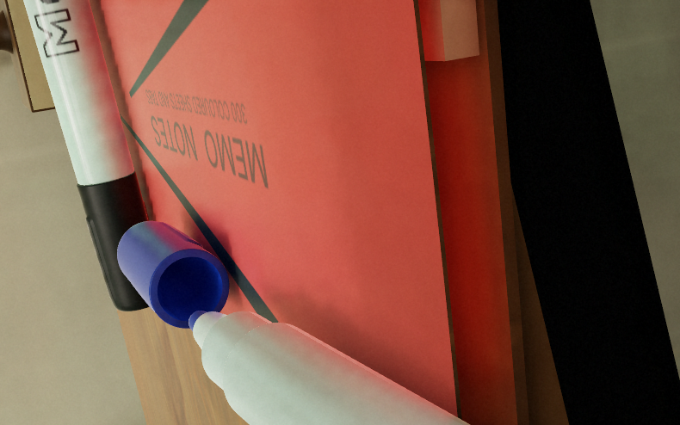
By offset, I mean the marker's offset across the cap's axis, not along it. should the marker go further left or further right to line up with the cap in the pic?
further right
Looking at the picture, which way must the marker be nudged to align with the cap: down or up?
Up
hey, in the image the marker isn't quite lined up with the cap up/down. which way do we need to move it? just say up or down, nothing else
up
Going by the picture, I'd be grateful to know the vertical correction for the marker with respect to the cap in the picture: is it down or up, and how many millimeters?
Up, 1.1 mm
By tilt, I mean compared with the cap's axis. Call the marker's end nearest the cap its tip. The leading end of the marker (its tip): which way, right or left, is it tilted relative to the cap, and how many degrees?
Left, 5°
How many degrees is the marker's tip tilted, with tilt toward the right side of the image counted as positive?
-5°
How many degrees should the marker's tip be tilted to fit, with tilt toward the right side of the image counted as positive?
5°
